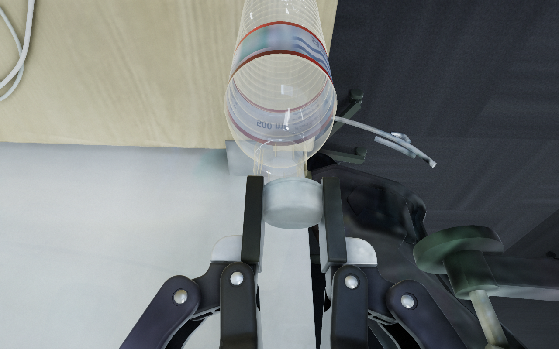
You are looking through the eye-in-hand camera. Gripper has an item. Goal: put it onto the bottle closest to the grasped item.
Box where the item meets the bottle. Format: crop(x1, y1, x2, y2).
crop(220, 130, 330, 240)
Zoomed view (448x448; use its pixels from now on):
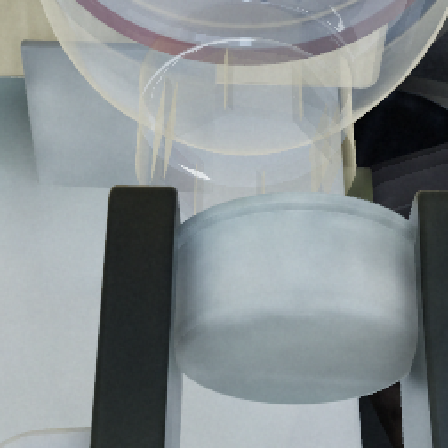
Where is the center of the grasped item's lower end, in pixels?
(295,258)
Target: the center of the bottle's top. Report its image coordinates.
(245,171)
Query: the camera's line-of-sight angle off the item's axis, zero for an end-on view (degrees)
62
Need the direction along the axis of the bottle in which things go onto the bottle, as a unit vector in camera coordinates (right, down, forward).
[0.00, -0.75, 0.66]
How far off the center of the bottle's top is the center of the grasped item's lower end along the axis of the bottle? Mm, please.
10.0 mm
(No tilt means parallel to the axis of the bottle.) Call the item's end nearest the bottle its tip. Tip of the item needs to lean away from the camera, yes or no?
Yes
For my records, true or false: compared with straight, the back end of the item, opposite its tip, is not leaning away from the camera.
False
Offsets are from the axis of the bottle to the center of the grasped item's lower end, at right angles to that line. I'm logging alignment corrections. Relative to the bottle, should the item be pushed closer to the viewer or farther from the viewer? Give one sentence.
It should be pushed closer to the viewer.
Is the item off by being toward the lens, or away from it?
Away from the lens, 3.3 mm.
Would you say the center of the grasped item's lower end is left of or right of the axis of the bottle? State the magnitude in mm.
5.4 mm right
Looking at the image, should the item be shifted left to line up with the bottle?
Yes
